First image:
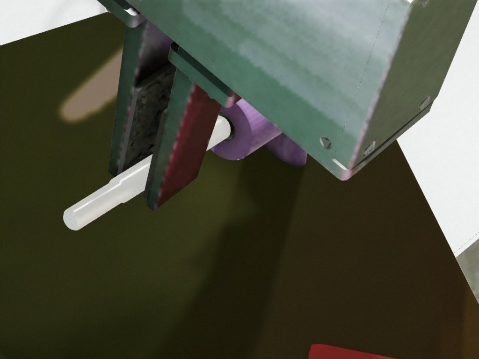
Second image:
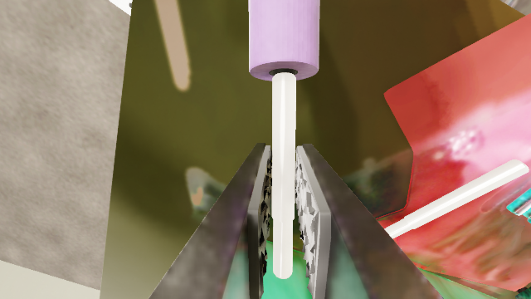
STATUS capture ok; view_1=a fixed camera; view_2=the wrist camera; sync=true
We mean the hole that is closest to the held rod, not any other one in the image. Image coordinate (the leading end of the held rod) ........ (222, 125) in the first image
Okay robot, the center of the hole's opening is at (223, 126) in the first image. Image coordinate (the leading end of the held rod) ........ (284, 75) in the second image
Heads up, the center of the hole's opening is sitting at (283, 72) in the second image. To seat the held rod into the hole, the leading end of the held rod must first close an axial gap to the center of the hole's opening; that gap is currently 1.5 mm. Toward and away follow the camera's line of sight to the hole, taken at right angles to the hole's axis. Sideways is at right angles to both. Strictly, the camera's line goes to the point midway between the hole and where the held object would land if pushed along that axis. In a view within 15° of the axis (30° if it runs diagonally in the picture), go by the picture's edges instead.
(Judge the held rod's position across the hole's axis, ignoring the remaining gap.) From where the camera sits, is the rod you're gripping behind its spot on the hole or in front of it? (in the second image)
In front

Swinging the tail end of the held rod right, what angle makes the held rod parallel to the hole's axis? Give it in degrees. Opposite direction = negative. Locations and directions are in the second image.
0
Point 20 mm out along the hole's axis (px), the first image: (189, 148)
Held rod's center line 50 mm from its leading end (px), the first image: (135, 180)
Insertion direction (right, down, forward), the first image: [0.62, -0.41, 0.67]
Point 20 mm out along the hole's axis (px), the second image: (283, 121)
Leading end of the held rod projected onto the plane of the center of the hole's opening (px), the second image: (284, 71)
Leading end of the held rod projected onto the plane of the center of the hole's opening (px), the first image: (225, 123)
